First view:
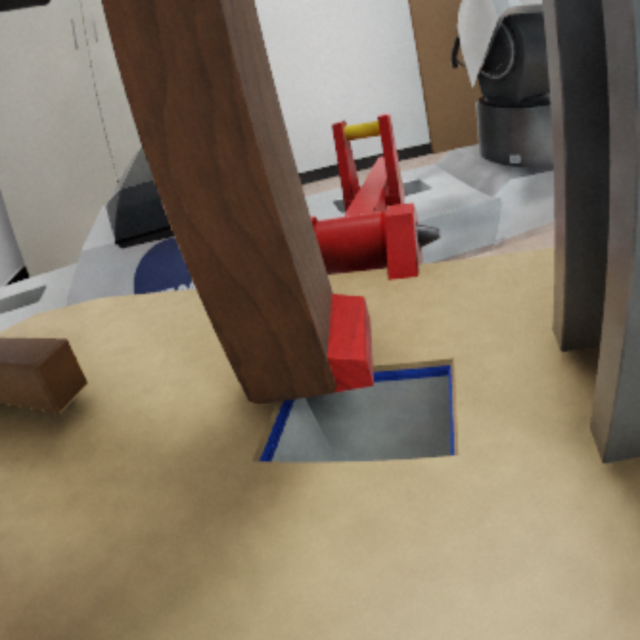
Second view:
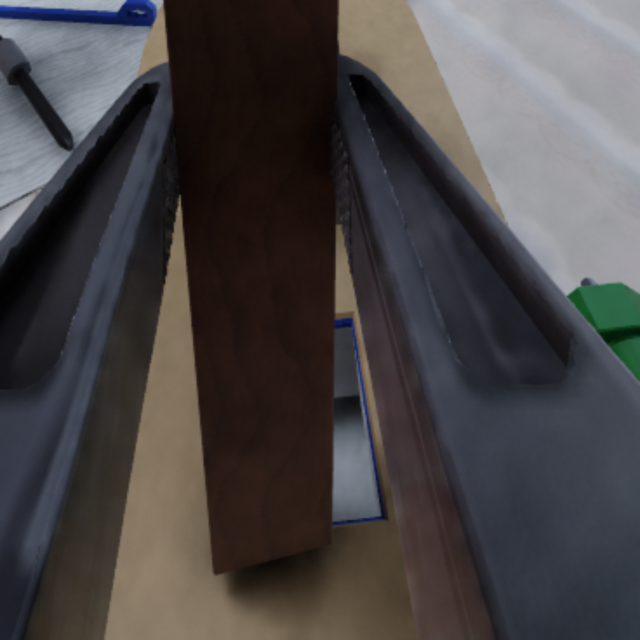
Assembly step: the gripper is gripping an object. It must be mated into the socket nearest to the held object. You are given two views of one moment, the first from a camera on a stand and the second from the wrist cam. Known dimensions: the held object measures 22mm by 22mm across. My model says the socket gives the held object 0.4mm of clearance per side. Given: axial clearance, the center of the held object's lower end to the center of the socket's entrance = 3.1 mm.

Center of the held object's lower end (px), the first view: (316, 360)
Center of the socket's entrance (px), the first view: (360, 408)
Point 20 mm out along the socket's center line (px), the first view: (335, 306)
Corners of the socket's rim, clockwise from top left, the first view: (291, 372), (452, 359), (456, 454), (253, 460)
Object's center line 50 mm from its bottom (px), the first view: (230, 94)
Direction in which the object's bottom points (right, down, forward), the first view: [0.19, 0.88, 0.43]
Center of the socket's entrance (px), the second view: (313, 408)
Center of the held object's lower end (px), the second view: (263, 471)
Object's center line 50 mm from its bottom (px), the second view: (256, 296)
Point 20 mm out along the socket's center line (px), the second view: (303, 344)
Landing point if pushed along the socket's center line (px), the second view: (265, 481)
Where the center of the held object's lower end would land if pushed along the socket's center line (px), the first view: (319, 374)
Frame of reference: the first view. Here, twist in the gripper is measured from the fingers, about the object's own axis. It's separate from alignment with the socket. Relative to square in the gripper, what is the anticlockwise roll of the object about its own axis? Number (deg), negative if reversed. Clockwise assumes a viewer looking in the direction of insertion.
8
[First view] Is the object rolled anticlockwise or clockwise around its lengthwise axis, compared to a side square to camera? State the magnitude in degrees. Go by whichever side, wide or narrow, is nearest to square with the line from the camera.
Clockwise, 16°
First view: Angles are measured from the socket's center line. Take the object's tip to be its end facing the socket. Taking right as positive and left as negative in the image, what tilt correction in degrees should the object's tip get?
-3°
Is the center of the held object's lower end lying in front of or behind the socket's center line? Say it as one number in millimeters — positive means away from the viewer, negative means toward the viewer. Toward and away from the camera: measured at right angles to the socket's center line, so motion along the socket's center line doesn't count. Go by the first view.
13
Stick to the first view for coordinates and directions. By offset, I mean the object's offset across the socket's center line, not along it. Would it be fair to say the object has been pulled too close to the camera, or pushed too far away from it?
pushed
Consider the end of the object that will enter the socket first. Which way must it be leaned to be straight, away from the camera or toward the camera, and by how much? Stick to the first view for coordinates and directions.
Toward the camera, 5°
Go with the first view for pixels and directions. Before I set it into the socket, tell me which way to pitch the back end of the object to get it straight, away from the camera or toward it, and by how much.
Away from the camera by 5°
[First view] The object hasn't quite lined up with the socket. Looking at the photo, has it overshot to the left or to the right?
It has overshot to the left.
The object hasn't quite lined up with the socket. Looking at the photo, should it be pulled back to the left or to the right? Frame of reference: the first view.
It should be pulled back to the right.
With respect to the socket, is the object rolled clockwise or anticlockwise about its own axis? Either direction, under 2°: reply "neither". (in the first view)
Anticlockwise
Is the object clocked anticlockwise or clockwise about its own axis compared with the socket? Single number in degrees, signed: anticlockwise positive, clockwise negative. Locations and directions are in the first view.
7
